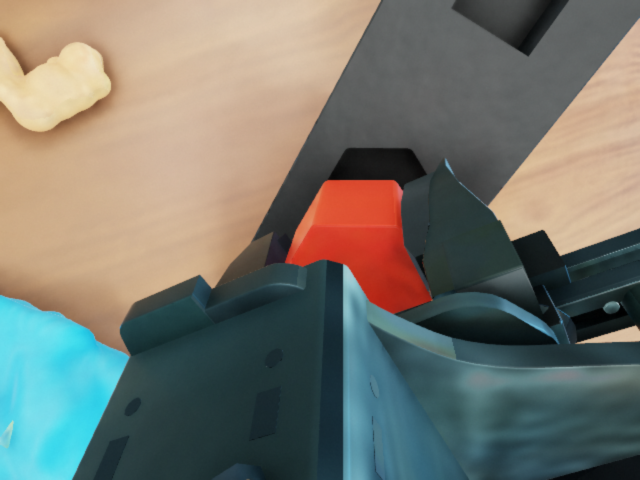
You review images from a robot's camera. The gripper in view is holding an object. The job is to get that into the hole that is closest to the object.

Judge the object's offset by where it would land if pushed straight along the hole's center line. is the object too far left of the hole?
yes
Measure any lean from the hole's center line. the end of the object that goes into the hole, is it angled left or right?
left
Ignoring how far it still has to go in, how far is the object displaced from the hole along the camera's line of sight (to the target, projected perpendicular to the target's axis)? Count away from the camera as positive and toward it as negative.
+3.2 mm
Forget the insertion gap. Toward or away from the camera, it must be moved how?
Toward the camera
